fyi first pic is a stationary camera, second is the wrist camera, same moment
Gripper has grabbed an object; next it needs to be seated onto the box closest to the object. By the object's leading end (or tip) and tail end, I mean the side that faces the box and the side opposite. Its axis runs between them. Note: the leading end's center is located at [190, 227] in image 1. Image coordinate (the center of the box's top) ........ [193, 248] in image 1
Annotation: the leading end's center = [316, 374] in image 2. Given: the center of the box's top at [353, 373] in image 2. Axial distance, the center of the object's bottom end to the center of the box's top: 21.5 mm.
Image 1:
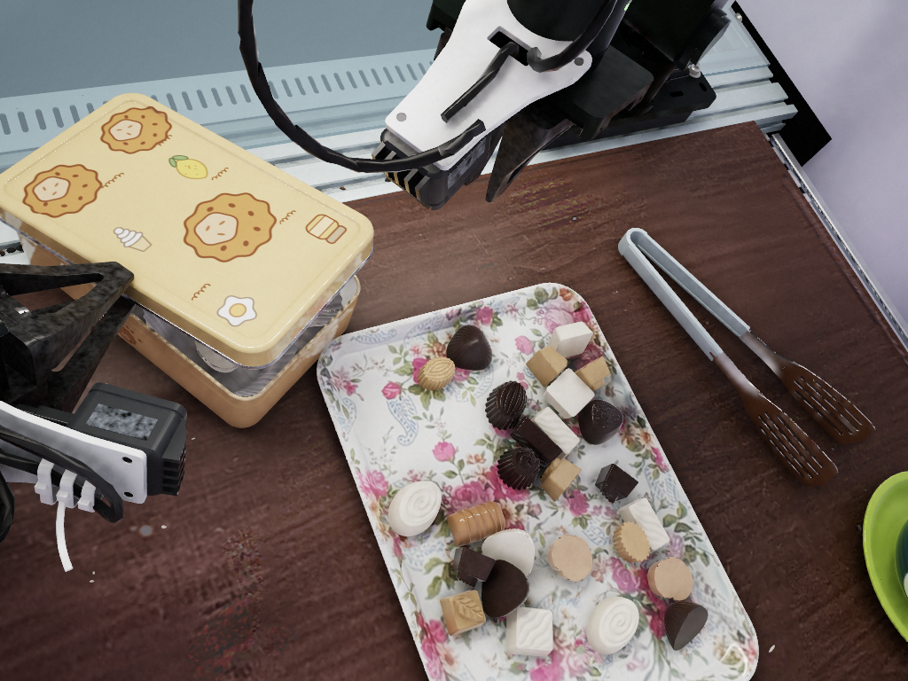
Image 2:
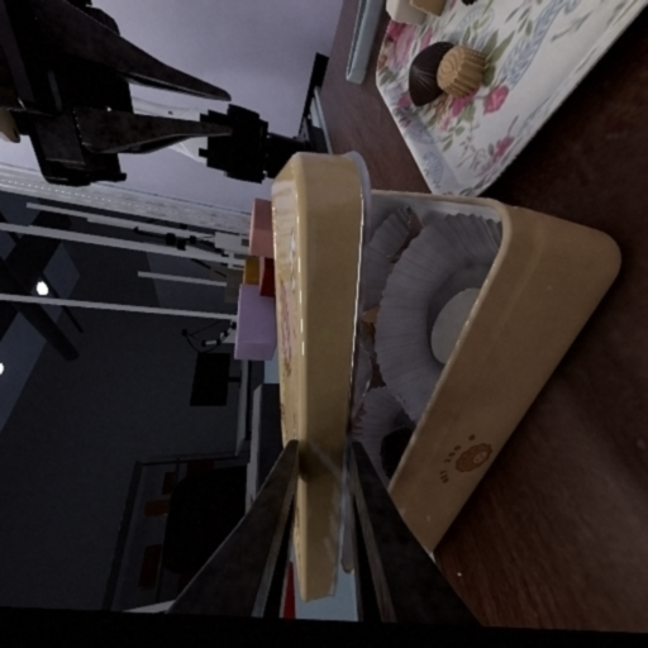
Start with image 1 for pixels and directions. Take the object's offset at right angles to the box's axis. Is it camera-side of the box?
No.
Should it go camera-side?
Yes.
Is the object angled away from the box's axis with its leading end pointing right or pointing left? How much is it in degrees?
6° right
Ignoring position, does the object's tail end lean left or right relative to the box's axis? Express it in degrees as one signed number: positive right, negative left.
-6
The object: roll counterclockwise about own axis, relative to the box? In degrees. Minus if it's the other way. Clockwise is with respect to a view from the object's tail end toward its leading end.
+3
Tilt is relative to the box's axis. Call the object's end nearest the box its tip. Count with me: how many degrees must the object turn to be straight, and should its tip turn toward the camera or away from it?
9 degrees, away from the camera.
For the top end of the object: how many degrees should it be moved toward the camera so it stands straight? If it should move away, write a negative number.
+9°
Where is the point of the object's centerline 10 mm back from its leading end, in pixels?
[188, 215]
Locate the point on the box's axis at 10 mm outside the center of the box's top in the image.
[192, 239]
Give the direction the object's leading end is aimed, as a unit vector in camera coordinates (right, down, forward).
[-0.16, 0.55, 0.82]
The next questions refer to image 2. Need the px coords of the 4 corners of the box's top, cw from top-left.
[360, 187], [530, 199], [344, 586], [303, 421]
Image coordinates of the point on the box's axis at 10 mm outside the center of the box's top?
[336, 372]
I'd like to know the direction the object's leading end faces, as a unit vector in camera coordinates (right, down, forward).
[0.98, -0.06, 0.21]
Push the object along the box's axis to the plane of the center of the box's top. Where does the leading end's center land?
[352, 375]
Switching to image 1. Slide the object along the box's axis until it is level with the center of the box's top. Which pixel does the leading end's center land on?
[191, 247]
